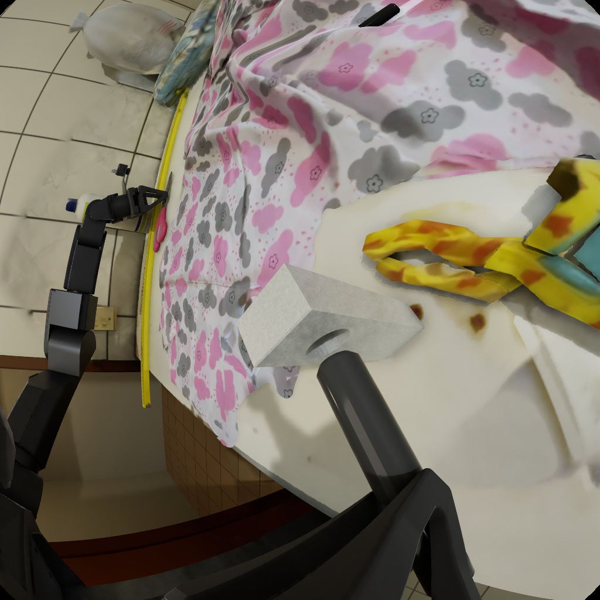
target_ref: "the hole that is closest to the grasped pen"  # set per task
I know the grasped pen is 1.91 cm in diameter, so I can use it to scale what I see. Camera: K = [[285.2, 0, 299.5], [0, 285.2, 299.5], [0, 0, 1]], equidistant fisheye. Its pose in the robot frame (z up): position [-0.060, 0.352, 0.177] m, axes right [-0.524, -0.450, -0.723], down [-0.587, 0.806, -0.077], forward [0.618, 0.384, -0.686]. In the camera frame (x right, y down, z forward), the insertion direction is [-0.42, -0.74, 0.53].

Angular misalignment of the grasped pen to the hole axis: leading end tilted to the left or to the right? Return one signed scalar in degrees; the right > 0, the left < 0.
2

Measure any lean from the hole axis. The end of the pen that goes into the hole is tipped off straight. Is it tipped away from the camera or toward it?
away

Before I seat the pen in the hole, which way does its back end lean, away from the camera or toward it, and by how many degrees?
Toward the camera, by 3 degrees.

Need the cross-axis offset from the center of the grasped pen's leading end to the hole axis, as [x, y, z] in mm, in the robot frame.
[-0.1, -0.5, -0.7]

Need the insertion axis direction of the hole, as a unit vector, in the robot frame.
[0.98, -0.20, 0.00]

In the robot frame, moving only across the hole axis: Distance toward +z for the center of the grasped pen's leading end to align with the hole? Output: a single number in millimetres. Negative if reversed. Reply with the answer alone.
-1

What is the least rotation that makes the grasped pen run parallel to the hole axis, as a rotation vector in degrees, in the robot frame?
[-1, -3, 0]

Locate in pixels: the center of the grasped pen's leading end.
x=335, y=360

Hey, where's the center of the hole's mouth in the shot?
x=328, y=344

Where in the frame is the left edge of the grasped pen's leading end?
x=316, y=370

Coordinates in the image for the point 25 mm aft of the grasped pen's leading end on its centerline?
x=364, y=415

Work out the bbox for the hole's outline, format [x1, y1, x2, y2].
[305, 328, 350, 358]

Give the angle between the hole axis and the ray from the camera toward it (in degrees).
69°

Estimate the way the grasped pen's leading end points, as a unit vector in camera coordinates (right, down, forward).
[-0.38, -0.73, 0.56]

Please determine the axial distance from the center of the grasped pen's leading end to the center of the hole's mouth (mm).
8 mm

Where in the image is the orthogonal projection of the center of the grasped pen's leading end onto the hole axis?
x=337, y=359

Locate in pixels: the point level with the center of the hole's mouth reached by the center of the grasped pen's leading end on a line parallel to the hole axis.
x=326, y=345
